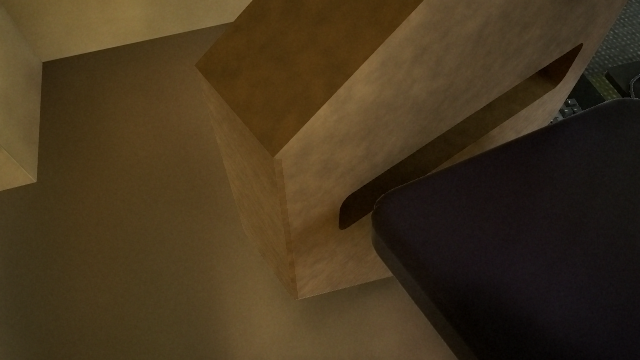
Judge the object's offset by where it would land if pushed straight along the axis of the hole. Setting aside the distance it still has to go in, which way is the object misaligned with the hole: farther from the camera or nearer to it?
Nearer
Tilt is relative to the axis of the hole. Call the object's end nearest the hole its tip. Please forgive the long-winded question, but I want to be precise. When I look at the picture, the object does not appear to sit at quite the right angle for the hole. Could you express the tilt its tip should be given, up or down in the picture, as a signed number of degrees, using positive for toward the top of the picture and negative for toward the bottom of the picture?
+2°
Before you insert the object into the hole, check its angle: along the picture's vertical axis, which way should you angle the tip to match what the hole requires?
Up
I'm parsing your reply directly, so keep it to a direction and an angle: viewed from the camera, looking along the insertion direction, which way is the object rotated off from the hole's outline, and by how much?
clockwise 4°
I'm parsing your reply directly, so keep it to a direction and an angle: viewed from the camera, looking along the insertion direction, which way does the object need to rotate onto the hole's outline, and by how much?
counterclockwise 4°
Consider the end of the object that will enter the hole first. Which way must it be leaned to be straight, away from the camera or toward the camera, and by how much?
Toward the camera, 18°
